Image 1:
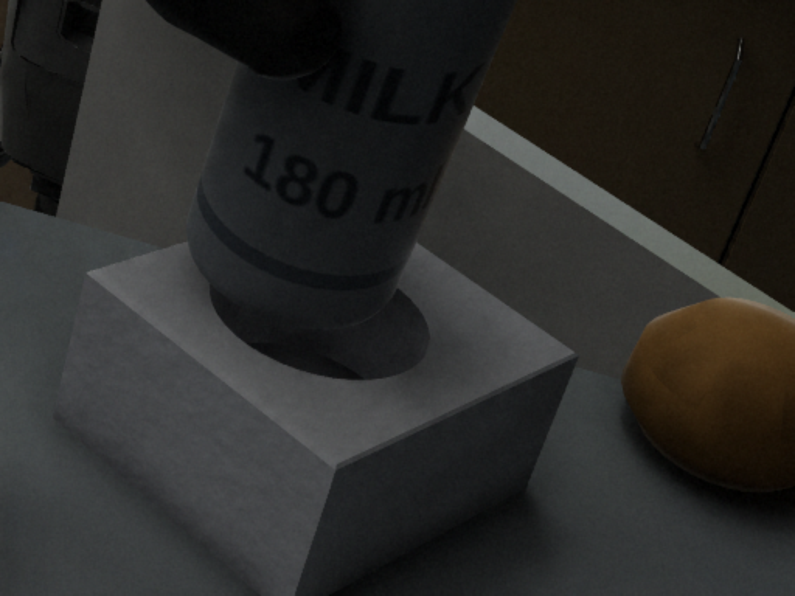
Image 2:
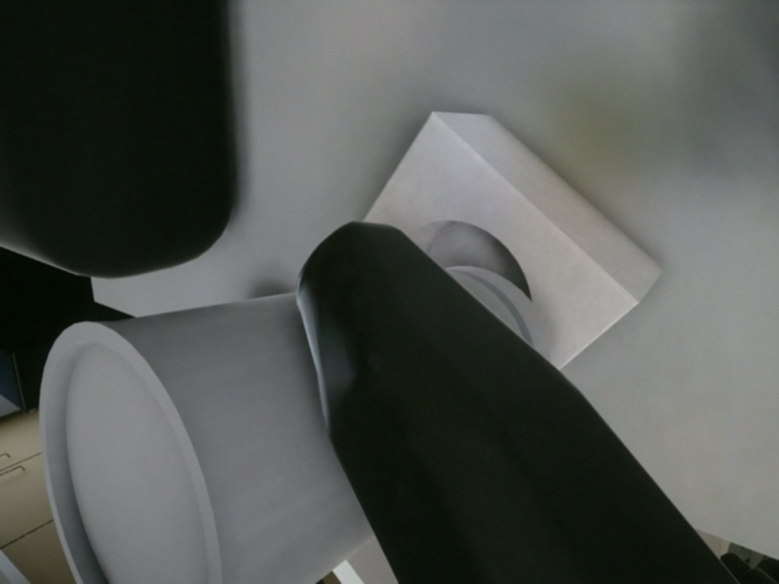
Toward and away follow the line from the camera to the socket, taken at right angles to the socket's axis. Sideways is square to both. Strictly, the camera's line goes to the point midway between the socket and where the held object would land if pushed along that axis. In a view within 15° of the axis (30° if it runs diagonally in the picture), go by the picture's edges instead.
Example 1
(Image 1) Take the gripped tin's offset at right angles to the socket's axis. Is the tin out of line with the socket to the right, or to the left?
left
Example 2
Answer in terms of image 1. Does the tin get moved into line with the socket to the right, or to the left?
right
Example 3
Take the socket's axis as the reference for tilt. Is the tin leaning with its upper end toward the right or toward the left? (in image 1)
Its upper end is leaning toward the right.
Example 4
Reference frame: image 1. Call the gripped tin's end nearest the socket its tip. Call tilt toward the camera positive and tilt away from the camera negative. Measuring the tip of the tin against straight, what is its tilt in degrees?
-6.5°
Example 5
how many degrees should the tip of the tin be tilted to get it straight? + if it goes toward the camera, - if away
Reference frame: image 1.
+6.5°
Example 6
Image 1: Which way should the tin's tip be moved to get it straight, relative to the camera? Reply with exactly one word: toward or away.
toward
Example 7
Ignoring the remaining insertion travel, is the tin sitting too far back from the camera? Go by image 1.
Yes.
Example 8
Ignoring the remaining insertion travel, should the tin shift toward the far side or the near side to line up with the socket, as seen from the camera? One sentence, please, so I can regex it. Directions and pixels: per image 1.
It should shift toward the near side.
